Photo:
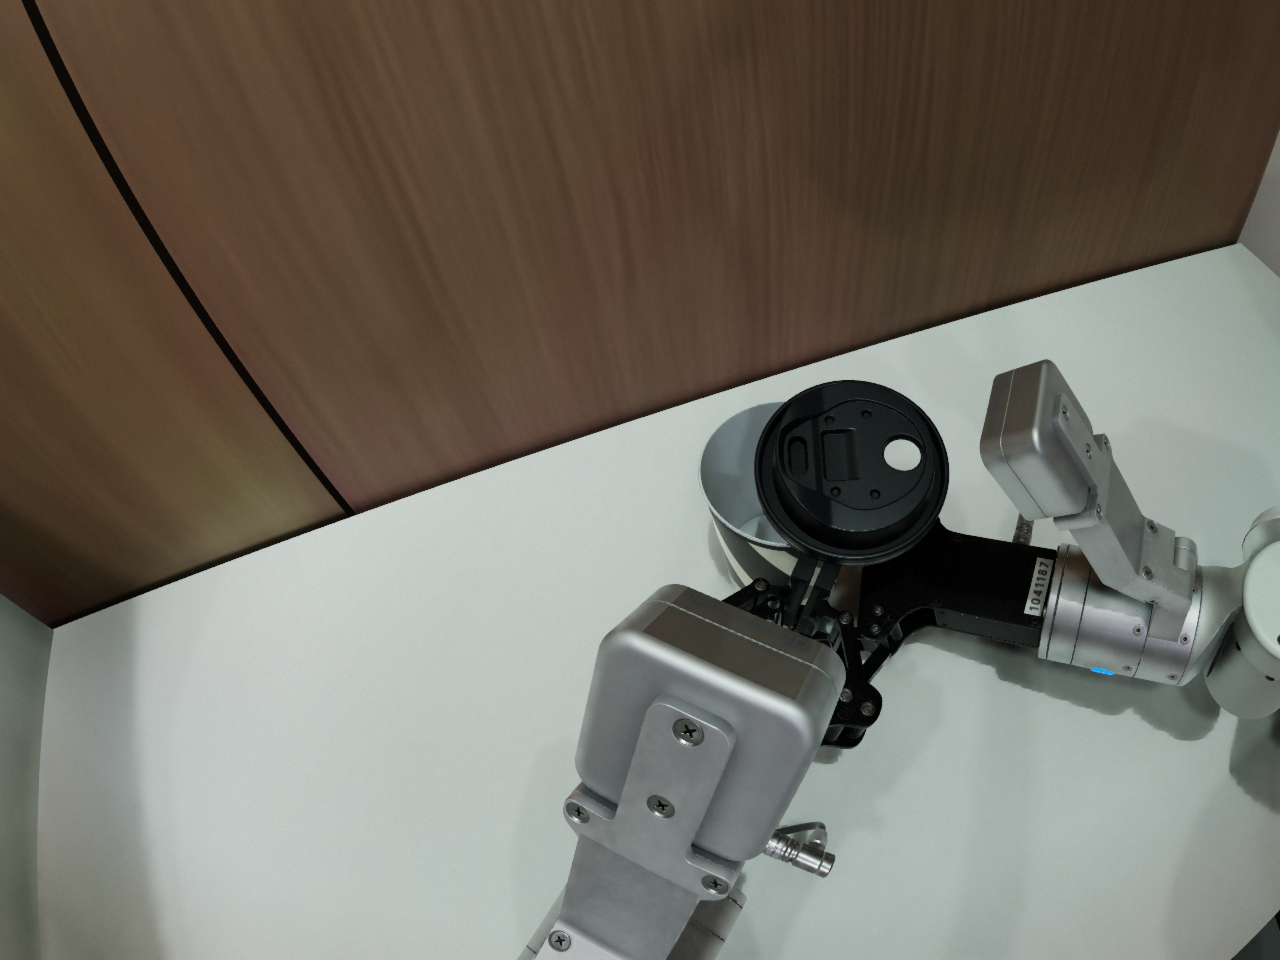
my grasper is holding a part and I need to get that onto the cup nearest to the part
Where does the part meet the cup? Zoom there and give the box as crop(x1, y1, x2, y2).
crop(690, 180, 1260, 750)
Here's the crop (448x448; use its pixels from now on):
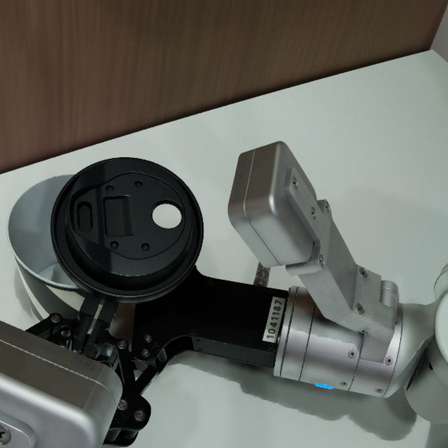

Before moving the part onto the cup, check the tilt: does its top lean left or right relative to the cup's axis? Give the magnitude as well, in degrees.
left, 2°

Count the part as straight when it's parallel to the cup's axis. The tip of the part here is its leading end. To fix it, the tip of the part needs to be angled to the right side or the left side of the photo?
It needs to be angled to the left side.

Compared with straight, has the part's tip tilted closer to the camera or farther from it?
Farther from the camera.

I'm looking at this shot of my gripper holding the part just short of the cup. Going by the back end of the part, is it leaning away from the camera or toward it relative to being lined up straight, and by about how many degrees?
Toward the camera, 13°

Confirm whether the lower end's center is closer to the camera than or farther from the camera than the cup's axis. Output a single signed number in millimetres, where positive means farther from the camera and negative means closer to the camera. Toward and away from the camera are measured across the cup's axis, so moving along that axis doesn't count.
-6.4
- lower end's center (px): [126, 229]
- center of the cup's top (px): [77, 225]
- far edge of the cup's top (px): [86, 173]
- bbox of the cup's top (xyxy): [5, 173, 147, 287]
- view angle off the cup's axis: 38°
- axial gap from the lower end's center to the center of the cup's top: 11.3 mm
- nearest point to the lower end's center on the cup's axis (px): [78, 214]
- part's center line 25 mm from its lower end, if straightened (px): [132, 202]
